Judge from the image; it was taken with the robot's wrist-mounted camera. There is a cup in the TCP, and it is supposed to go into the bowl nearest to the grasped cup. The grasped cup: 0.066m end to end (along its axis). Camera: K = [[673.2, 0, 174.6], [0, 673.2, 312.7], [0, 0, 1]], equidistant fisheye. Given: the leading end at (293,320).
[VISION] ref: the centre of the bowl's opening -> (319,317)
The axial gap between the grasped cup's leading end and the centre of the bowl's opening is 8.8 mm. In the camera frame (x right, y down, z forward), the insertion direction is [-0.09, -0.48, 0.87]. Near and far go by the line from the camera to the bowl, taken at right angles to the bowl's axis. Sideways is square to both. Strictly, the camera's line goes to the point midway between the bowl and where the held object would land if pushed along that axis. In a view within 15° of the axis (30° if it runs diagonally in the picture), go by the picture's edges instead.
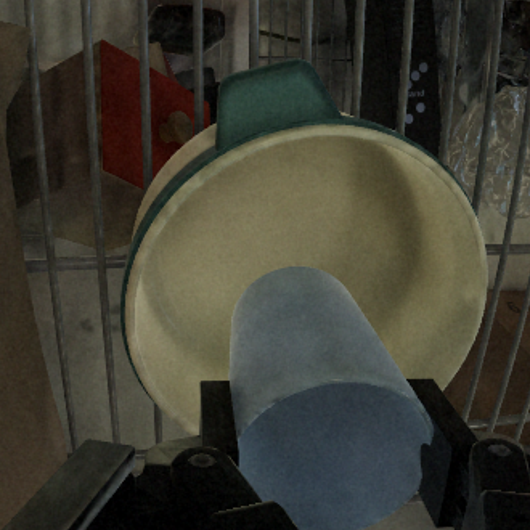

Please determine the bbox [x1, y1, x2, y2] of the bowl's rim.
[133, 136, 481, 456]
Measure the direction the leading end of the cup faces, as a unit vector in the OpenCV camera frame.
[0.01, -0.49, 0.87]
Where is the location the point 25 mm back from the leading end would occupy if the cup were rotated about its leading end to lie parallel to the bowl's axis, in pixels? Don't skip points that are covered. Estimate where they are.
(314,365)
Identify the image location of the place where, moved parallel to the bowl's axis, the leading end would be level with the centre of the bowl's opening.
(286,307)
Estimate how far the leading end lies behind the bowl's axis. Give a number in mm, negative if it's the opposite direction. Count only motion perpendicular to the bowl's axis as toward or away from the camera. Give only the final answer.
-9
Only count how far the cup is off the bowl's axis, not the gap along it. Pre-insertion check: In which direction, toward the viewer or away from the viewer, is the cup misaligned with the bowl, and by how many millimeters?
Toward the viewer, 9 mm
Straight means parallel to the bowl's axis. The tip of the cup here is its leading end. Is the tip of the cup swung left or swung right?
It's swung right.
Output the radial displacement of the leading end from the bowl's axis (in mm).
12
